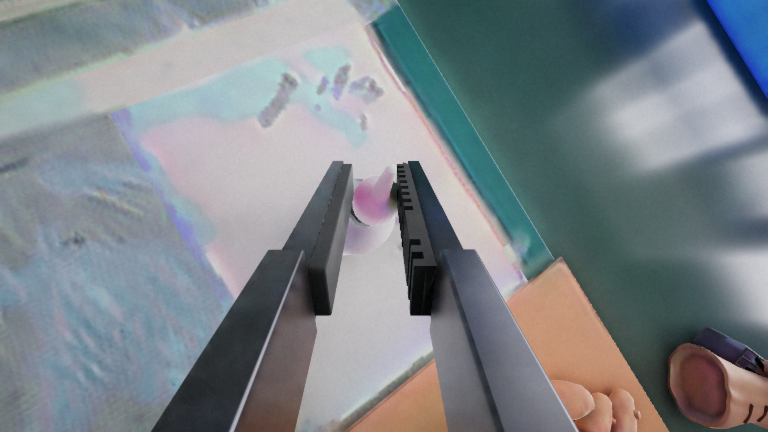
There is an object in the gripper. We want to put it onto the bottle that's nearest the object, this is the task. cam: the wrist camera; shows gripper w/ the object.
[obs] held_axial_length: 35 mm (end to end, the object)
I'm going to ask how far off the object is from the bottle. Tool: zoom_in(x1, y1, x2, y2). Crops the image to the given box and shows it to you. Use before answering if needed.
zoom_in(310, 150, 420, 260)
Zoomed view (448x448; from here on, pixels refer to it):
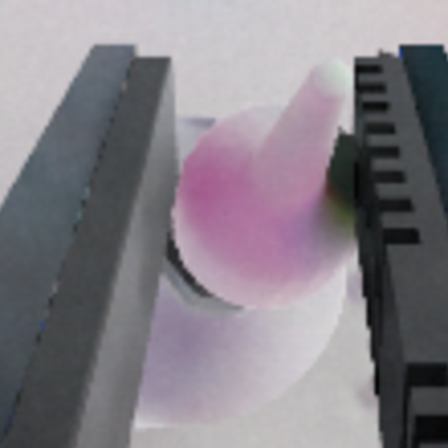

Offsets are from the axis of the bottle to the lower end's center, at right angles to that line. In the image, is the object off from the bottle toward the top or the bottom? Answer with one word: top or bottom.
top

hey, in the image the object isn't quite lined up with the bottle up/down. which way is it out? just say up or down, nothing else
up

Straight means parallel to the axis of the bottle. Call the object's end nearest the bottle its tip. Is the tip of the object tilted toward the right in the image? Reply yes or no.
yes

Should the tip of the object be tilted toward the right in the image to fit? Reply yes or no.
no

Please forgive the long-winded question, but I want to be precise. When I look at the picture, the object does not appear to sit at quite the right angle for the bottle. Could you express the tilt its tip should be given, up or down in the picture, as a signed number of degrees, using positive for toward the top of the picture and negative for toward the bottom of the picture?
+3°

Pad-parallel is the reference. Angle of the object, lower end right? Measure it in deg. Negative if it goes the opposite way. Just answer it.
-7

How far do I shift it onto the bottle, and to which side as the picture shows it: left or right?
2.7 mm to the left

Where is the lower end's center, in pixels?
(261, 222)

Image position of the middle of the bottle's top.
(230, 235)

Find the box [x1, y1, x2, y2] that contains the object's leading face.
[171, 135, 351, 312]

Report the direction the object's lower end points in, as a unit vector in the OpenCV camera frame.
[-0.14, 0.22, 0.96]

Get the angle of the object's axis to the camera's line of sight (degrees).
17 degrees

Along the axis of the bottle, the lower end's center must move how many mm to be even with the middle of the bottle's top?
Can't tell exactly from nearly end-on: roughly 0 to 9 mm. A side view would help.

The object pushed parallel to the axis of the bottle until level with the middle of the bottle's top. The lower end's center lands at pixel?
(259, 225)
